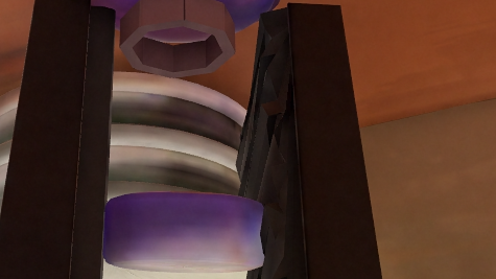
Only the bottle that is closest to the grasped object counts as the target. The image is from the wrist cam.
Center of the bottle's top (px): (177, 50)
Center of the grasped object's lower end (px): (185, 201)
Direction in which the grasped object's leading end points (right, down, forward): [0.02, -0.95, 0.32]
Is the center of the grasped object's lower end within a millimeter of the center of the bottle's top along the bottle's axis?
No
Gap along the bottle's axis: 17.5 mm
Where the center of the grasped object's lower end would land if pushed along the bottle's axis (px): (185, 64)
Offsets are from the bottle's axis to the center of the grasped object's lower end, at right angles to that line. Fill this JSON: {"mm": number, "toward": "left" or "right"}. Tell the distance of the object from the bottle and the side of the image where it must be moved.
{"mm": 1.0, "toward": "left"}
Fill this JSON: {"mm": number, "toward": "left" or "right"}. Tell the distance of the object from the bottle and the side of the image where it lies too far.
{"mm": 1.0, "toward": "right"}
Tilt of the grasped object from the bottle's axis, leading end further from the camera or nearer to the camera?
Nearer
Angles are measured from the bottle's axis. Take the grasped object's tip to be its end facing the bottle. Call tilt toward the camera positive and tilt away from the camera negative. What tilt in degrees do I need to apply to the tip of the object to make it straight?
-14°
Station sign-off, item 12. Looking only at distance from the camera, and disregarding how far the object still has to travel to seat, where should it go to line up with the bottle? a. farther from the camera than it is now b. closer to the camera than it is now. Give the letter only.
b
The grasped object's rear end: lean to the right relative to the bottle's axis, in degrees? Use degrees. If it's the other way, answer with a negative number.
-2
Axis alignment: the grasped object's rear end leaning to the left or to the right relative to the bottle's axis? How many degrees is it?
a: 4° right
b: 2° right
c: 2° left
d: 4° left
c
